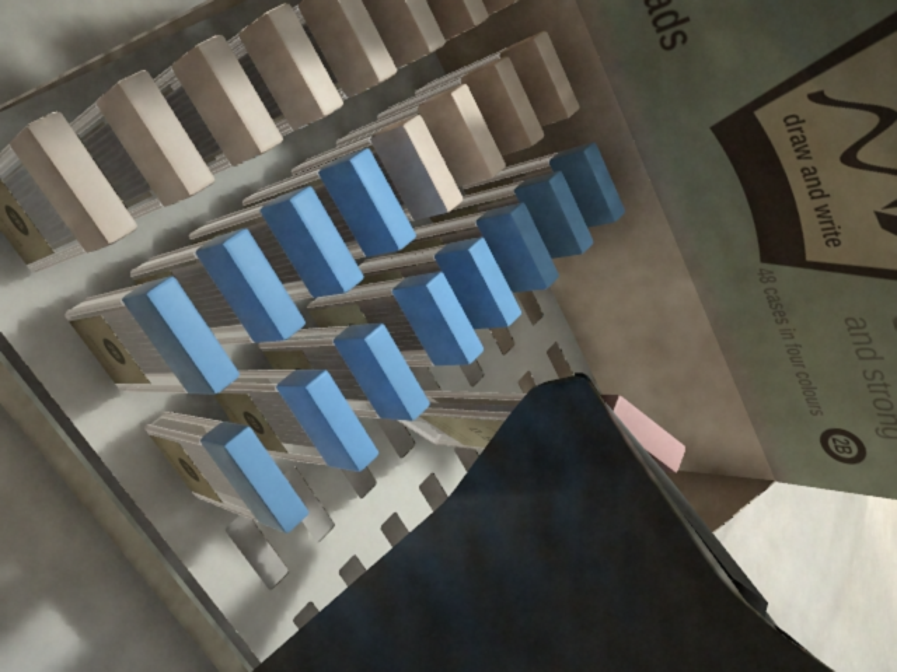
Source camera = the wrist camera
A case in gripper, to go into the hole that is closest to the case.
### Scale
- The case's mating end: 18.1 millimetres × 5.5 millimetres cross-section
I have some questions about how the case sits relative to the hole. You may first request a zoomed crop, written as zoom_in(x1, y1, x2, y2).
zoom_in(280, 280, 560, 560)
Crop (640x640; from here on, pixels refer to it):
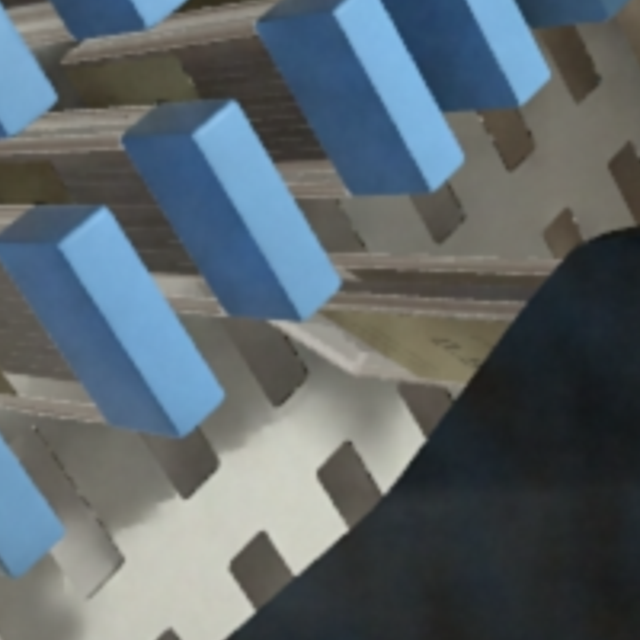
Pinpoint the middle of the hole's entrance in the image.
(253, 327)
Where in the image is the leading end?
(301, 315)
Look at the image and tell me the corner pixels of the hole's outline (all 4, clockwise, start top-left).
(191, 276), (230, 241), (311, 375), (275, 412)
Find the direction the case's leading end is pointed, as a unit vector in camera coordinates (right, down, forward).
[-0.56, 0.05, 0.83]
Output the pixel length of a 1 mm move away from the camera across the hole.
7.8
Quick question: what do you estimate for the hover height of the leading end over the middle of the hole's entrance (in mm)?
3 mm
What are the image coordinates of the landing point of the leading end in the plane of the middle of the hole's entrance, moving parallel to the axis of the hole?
(286, 314)
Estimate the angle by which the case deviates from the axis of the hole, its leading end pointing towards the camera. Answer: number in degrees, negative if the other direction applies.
-6
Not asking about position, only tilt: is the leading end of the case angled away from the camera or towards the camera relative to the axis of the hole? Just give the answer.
away
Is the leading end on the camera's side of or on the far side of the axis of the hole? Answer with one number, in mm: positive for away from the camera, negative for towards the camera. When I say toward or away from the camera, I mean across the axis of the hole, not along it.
4
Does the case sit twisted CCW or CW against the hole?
It sits twisted 23° CCW.
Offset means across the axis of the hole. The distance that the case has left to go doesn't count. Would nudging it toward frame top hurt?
Yes
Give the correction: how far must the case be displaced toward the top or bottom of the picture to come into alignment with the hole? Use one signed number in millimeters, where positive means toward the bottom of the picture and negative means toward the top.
+2 mm
